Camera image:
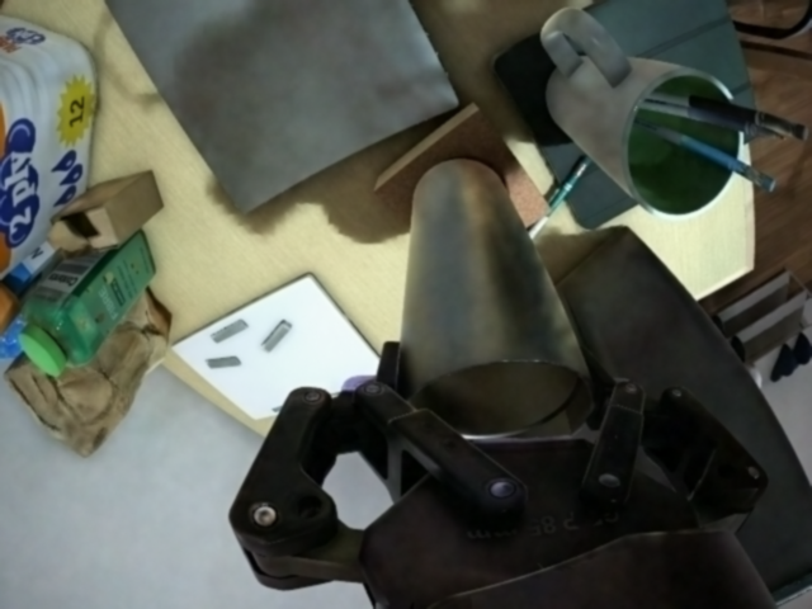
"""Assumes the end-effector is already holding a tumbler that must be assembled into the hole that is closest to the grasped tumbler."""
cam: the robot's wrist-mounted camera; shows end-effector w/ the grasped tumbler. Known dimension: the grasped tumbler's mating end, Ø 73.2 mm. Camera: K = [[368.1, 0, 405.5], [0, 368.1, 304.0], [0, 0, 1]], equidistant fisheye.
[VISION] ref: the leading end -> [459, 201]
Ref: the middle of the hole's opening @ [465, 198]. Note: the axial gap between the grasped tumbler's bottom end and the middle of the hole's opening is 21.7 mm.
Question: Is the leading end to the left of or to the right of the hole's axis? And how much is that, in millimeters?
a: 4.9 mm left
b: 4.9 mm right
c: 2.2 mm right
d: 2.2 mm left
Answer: a
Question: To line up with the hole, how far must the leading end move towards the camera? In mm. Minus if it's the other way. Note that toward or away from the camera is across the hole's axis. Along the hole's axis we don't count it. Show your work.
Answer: Leading end at [459, 201], hole at [465, 198]
Gap along the axis ≈ 21.7 mm
Pushed straight in, it lands at [457, 191]
Its miss has a component of 8.2 px nearer to the camera
Scale that way ≈ 1.09 px/mm
Offset = 8.2 / 1.09 = 7.5 mm
Answer: -7.5
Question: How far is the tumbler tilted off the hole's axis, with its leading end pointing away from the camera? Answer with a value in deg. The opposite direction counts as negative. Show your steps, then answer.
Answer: Leading end at [459, 201]
50 mm back along its center line: [466, 234]
If it were straight, that would be at [465, 232]
The difference has a component of 1.8 px further from the camera
At about 1.31 px/mm, that's 1.8 / 1.31 = 1.4 mm
Its rear end leans asin(1.4 / 50) = 2° that way, so its leading end points nearer to the camera
Answer: -2
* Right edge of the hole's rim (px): [509, 189]
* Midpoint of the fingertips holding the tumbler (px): [484, 352]
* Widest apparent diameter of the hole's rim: 90 px
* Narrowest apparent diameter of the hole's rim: 81 px
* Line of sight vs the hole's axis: 24 degrees
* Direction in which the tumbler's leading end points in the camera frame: [0.04, -0.66, 0.75]
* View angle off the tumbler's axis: 26 degrees
